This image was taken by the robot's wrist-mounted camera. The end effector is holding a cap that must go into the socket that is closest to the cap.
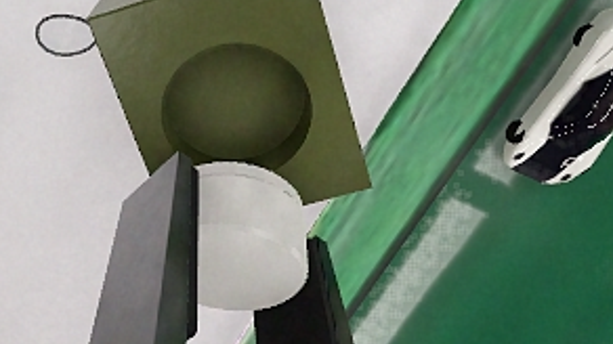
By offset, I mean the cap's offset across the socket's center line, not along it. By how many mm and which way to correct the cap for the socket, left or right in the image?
3 mm right

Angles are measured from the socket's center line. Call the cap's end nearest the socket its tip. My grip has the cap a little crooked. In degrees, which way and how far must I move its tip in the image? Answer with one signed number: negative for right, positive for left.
6°

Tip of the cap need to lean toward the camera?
No

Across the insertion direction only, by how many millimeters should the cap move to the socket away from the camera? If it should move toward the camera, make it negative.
-23 mm

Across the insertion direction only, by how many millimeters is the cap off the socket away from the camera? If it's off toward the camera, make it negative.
+23 mm

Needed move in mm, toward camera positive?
23 mm
